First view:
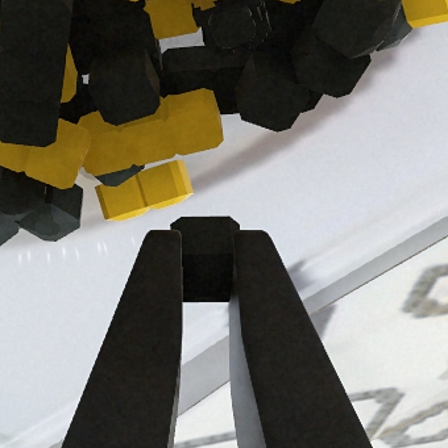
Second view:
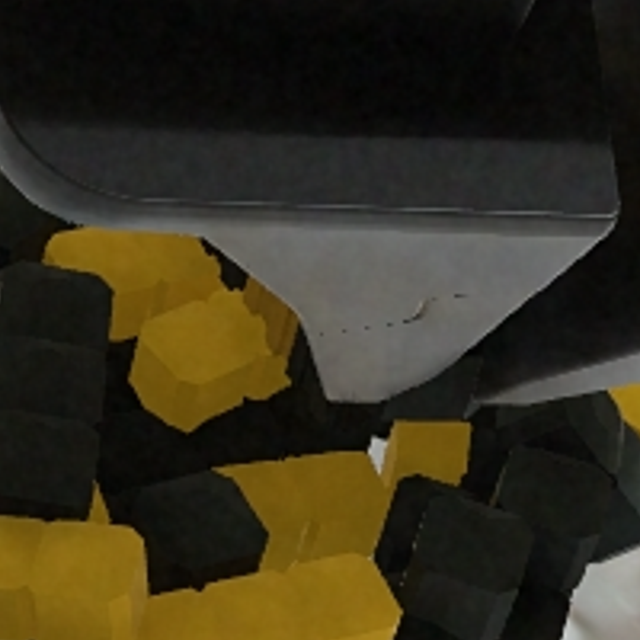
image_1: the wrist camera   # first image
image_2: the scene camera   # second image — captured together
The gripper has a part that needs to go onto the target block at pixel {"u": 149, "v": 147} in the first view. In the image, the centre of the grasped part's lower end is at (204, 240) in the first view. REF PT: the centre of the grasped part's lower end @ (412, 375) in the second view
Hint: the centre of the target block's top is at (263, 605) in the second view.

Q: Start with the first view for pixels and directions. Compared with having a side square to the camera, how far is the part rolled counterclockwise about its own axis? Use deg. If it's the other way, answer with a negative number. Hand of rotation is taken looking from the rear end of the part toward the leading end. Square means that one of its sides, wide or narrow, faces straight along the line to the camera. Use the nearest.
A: -3
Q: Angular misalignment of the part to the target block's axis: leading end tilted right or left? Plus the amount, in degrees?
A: Right, 2°
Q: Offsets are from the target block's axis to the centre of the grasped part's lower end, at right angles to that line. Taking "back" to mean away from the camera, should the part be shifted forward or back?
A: back
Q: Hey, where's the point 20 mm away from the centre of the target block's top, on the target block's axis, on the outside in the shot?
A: (152, 244)
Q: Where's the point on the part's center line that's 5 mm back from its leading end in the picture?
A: (205, 270)
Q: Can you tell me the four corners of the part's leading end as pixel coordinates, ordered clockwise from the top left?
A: (170, 216), (240, 215), (236, 264), (170, 264)
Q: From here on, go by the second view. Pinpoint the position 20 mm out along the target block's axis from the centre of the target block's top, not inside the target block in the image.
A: (320, 419)
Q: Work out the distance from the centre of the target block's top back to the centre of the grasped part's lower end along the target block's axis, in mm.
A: 22 mm
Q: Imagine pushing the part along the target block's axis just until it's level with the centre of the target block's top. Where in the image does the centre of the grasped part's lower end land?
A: (344, 581)
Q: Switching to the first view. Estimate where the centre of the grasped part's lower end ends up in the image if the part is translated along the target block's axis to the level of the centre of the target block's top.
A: (194, 133)
